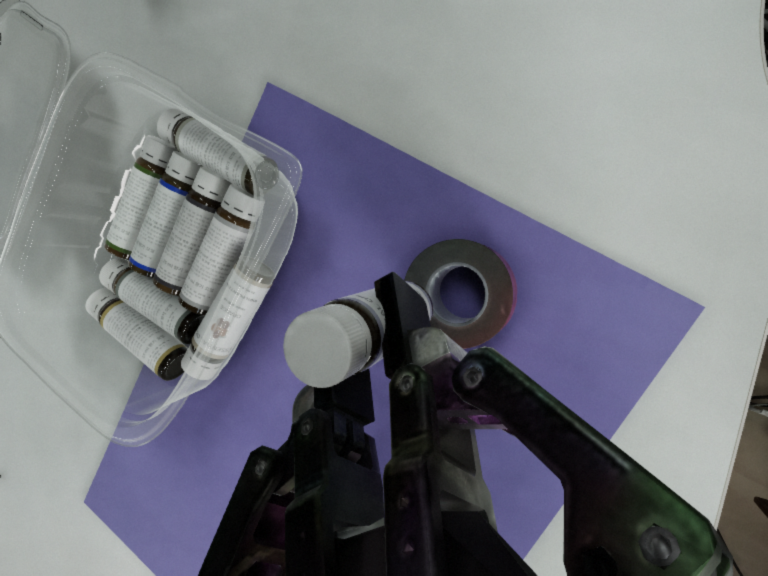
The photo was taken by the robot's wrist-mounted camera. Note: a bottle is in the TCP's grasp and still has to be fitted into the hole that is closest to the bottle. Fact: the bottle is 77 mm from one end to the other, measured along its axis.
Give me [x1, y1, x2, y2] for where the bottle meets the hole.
[240, 140, 520, 420]
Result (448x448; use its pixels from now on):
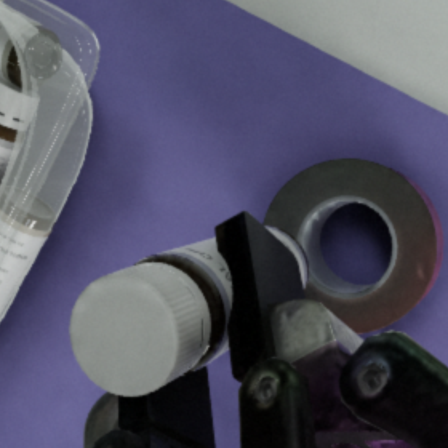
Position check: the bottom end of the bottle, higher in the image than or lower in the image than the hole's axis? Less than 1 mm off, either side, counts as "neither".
Lower
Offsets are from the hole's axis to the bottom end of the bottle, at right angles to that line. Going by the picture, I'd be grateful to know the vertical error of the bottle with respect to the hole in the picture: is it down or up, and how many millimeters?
Down, 5 mm
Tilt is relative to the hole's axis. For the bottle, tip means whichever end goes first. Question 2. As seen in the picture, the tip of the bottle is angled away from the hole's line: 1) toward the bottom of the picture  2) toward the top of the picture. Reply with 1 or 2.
2
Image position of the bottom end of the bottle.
(268,268)
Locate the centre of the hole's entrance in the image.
(346,247)
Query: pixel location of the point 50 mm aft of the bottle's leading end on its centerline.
(188,305)
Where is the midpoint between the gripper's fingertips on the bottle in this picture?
(208,266)
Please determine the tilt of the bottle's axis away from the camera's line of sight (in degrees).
21°
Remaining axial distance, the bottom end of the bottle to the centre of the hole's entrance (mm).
Unclear from nearly end-on: about 20 to 43 mm. A look from the side would settle it.
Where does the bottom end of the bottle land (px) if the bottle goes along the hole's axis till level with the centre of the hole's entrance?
(295,261)
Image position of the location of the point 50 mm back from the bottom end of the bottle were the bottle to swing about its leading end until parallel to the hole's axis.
(193,288)
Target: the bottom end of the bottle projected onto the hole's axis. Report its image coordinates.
(325,252)
